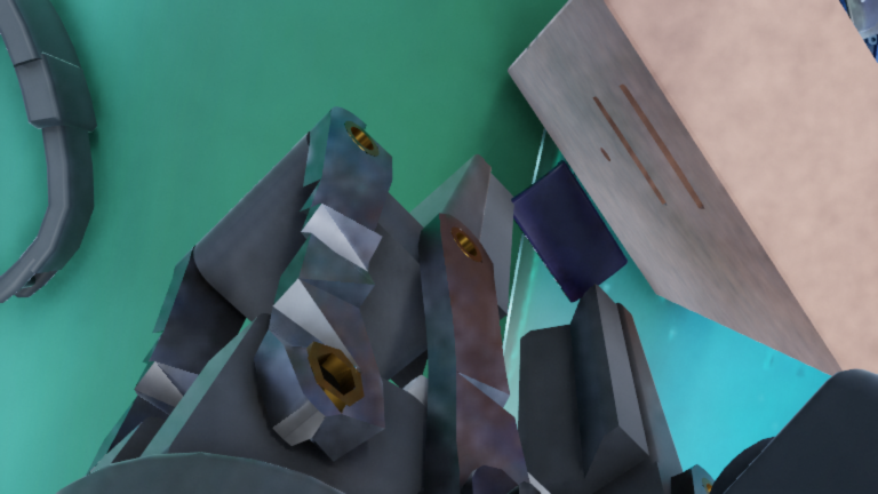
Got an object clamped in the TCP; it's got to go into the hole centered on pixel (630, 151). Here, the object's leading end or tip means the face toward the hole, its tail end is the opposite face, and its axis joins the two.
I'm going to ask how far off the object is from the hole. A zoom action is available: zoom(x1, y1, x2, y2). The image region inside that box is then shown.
zoom(530, 40, 800, 310)
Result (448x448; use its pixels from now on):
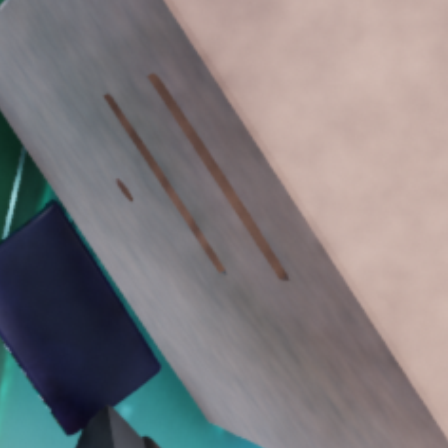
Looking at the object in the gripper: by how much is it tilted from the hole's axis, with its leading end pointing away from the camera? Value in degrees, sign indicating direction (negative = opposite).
0
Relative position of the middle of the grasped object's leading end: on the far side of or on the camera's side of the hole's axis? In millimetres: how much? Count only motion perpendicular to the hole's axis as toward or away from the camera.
Camera's side, 8.1 mm
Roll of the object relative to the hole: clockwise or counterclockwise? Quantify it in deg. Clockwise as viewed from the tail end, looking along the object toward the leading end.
Clockwise, 15 degrees
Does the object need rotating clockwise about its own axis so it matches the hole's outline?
No
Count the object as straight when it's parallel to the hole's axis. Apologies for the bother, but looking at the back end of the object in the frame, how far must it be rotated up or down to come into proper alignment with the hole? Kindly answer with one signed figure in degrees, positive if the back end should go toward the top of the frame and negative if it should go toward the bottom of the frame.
+2°
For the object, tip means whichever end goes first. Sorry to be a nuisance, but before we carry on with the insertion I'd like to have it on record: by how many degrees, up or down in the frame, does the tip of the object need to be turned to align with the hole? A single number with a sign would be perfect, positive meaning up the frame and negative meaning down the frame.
-2°
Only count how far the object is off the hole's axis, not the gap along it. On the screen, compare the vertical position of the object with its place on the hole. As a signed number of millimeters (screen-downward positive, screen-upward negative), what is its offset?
+6.9 mm
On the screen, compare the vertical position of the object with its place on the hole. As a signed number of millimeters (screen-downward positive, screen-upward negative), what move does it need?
-6.9 mm
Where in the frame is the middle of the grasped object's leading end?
(110, 286)
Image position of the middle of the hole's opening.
(166, 184)
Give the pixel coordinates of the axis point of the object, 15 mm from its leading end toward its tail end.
(15, 356)
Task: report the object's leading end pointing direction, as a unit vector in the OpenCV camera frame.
[0.81, -0.59, -0.01]
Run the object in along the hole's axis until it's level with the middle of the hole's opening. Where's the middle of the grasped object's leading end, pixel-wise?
(209, 219)
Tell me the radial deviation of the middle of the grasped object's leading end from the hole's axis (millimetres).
10.6 mm
